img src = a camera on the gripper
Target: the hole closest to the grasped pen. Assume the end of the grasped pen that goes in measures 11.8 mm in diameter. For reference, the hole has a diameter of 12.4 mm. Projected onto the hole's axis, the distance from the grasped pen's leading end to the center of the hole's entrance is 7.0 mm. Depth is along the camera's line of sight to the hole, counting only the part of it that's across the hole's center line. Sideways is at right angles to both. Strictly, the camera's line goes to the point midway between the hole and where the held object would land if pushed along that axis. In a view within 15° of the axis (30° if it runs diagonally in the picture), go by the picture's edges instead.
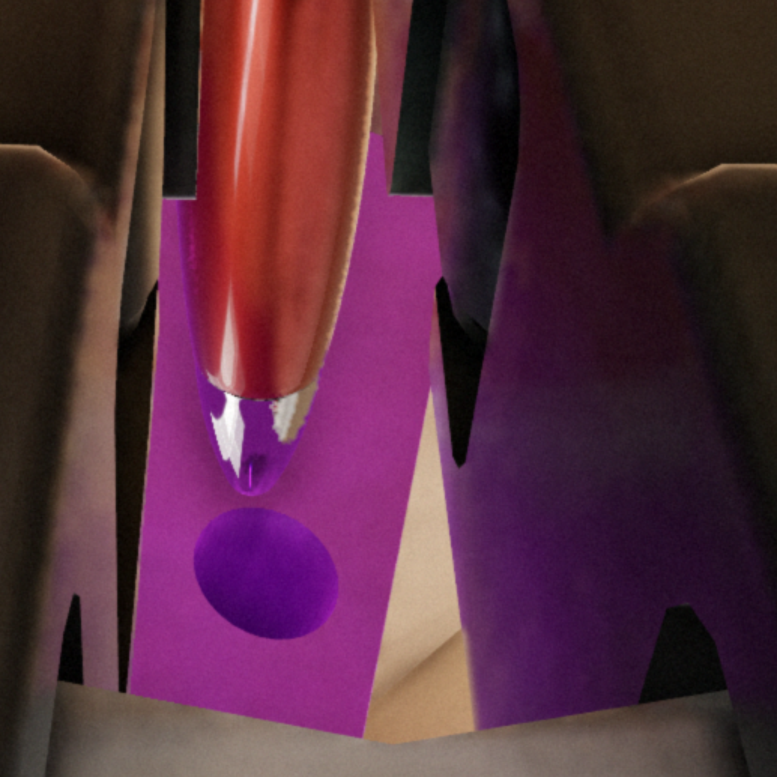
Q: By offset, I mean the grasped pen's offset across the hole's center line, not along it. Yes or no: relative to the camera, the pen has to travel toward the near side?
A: Yes
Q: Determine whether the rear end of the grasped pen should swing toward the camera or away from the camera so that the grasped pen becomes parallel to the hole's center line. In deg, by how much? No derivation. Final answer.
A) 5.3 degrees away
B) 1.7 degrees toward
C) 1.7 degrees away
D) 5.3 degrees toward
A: A
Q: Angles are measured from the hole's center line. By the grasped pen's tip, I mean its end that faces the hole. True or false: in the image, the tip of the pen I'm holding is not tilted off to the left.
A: True
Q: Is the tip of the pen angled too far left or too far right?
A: Too far right
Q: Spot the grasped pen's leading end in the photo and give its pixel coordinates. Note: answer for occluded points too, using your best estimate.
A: [251, 479]
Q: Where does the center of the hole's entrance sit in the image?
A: [266, 571]
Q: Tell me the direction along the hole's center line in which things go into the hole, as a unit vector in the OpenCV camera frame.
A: [-0.28, 0.77, 0.57]
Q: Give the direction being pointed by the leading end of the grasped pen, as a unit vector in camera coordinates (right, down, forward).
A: [-0.04, 0.80, 0.59]
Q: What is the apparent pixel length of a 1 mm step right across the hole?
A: 12.4
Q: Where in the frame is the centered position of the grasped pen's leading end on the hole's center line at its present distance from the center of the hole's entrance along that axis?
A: [292, 518]
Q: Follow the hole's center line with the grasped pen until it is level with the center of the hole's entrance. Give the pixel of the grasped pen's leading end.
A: [227, 531]
